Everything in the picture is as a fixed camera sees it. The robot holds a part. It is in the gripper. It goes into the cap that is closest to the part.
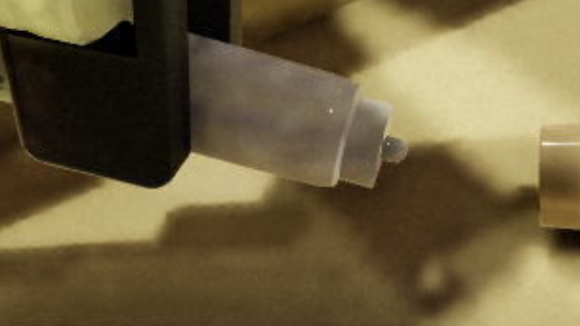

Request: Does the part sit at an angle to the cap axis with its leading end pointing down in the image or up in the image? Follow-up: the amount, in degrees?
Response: Down, 15 degrees
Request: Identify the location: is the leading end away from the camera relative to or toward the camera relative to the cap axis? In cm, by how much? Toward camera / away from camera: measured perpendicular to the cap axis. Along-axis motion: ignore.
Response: Unclear from this view: somewhere between 0.90 cm toward and 1.20 cm away. I'd look again from closer, or from another side.
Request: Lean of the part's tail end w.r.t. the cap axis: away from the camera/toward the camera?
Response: Toward
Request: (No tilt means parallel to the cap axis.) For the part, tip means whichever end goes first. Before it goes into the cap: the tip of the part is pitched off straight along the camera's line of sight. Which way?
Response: Away from the lens
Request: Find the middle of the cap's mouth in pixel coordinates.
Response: [541, 176]
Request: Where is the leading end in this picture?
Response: [407, 153]
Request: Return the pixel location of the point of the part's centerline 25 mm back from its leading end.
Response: [240, 107]
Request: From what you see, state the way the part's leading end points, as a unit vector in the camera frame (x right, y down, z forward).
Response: [0.96, 0.27, -0.03]
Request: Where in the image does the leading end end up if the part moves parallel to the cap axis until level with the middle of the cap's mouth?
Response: [539, 153]
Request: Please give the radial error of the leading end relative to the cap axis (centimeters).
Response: 0.58 cm
